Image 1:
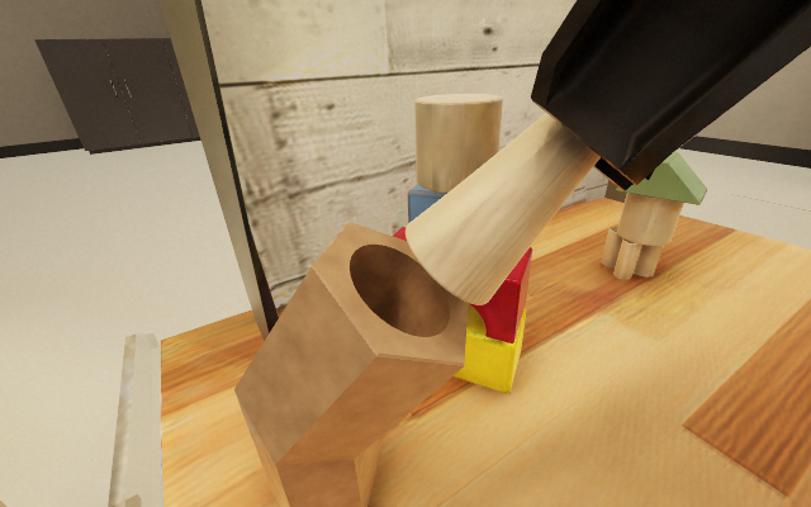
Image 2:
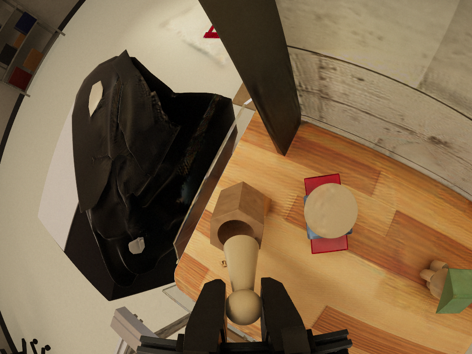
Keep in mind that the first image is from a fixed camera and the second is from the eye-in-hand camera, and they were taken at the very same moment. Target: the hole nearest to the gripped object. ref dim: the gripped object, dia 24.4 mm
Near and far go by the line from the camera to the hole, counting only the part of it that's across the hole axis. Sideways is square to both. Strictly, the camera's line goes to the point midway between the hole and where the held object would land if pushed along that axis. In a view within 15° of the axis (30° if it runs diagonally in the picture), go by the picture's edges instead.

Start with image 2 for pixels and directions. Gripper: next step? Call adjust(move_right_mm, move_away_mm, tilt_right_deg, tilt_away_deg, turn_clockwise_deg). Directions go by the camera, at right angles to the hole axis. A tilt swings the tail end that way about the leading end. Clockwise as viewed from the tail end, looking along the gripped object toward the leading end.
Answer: adjust(-4.9, -2.7, -6, -1, 0)
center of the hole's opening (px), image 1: x=402, y=286
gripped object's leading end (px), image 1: x=447, y=262
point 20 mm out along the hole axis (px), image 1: x=455, y=223
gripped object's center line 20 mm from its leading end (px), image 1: x=513, y=195
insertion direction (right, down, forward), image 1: [-0.54, 0.68, 0.49]
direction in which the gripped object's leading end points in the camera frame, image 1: [-0.61, 0.68, 0.41]
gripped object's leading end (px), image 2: x=241, y=248
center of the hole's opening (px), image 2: x=236, y=235
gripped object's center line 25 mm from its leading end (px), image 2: x=242, y=274
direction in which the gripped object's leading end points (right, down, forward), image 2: [-0.01, -0.39, 0.92]
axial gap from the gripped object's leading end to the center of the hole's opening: 10.3 mm
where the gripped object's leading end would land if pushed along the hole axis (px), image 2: x=242, y=239
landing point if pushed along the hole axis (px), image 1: x=421, y=291
